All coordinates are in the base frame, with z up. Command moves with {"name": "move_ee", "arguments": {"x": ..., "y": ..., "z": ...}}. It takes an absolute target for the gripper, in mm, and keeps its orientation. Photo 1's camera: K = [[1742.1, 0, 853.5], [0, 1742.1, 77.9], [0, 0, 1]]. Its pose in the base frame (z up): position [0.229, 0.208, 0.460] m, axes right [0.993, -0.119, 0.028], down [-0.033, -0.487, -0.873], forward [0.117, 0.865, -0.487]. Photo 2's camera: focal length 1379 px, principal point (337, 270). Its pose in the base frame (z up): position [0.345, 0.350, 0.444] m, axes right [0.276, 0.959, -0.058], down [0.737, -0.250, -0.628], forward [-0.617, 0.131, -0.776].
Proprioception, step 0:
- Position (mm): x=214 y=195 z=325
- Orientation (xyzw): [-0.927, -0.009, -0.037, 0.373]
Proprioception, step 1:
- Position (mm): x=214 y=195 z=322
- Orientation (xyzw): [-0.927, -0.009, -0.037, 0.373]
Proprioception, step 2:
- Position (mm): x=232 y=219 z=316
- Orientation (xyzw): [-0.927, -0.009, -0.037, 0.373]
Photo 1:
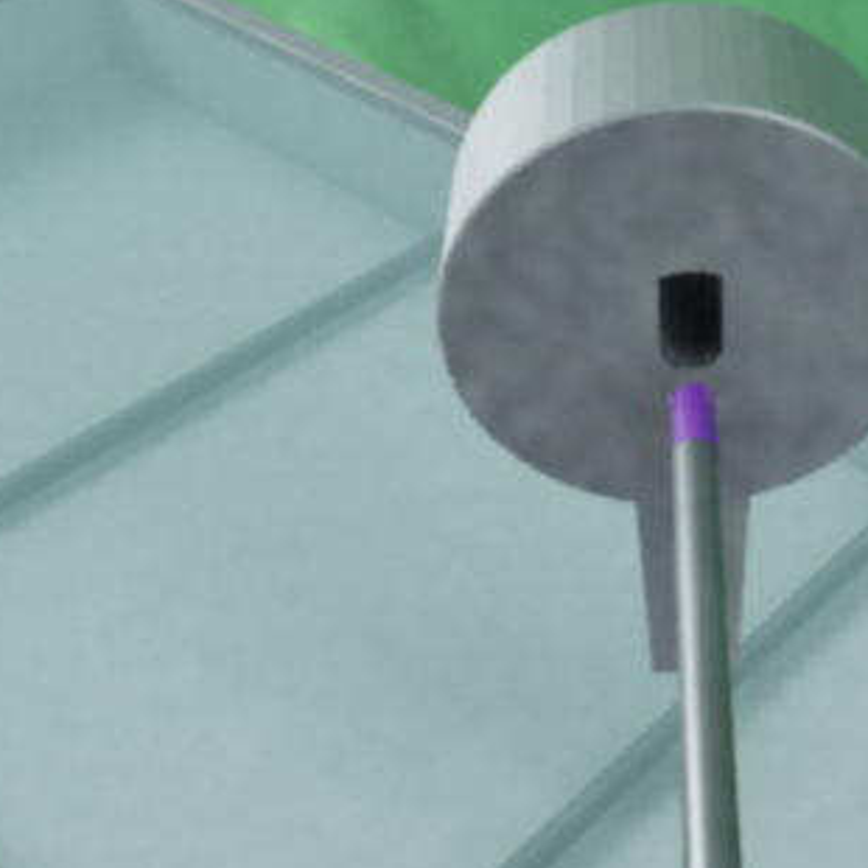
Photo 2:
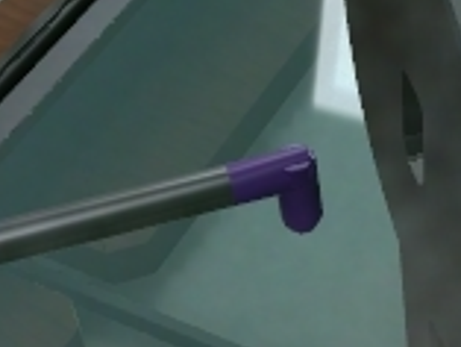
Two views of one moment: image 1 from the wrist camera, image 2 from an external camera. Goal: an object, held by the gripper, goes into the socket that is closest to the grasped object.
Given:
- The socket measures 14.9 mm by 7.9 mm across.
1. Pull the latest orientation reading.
[-0.927, -0.009, -0.037, 0.373]
